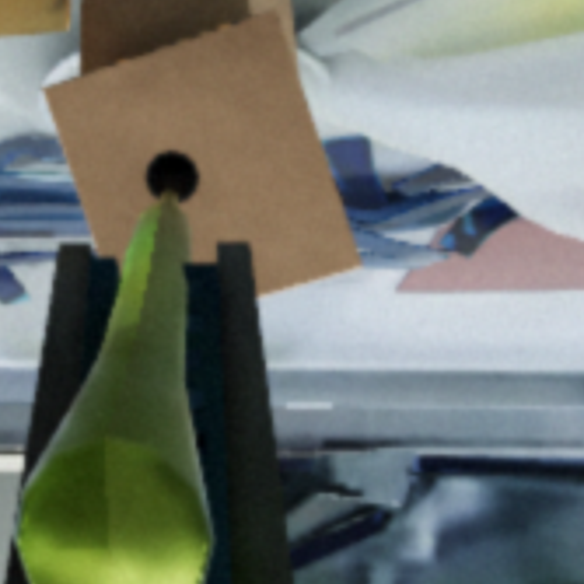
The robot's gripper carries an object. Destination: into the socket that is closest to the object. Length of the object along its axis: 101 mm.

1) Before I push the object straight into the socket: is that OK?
Yes. It's lined up and straight, so guide it straight in.
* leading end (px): (168, 199)
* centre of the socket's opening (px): (172, 177)
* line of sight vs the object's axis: 10 degrees
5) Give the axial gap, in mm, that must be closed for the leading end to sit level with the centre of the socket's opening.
Unclear from nearly end-on: about 16 to 34 mm. A side view would settle it.
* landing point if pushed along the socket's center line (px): (171, 178)
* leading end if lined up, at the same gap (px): (169, 198)
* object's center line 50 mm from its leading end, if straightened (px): (160, 274)
